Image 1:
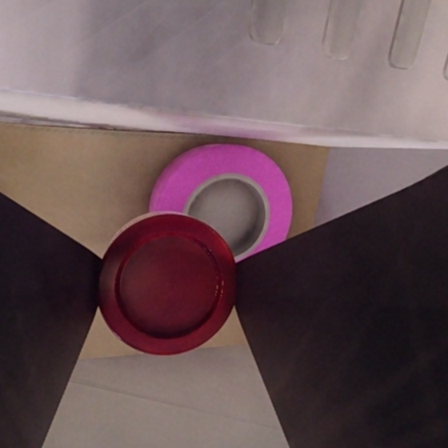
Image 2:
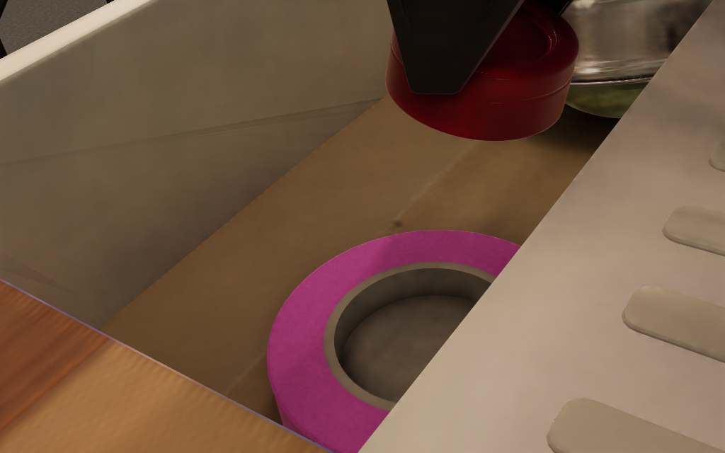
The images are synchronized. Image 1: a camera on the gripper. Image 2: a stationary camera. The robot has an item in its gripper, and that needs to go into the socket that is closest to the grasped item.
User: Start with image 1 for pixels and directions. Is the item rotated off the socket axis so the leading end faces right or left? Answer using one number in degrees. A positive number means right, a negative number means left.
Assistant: 3
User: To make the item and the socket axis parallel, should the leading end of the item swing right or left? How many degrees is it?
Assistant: 3 deg left
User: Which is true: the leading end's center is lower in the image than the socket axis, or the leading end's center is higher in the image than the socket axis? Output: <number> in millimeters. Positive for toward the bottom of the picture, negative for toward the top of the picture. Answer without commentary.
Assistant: 4.4
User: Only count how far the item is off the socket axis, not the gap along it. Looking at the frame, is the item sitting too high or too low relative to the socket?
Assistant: Too low
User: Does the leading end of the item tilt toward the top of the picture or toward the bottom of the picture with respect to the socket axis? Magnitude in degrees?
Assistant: 13 deg down
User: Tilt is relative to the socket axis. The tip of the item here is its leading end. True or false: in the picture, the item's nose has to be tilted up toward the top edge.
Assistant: True
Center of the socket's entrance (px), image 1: [227, 220]
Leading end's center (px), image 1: [164, 272]
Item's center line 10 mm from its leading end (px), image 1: [167, 279]
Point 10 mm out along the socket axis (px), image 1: [234, 225]
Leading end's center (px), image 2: [473, 88]
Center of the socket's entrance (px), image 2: [426, 330]
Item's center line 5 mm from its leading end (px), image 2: [477, 70]
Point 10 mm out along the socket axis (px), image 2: [423, 301]
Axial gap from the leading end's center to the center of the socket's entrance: 44.0 mm
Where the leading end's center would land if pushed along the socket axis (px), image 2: [480, 226]
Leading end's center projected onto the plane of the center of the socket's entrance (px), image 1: [150, 233]
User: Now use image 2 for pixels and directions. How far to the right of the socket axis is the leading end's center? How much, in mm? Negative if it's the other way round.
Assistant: 15.9
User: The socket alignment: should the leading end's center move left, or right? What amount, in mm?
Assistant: 15.9 mm left
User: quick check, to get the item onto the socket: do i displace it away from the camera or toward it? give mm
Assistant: toward the camera, 39.5 mm
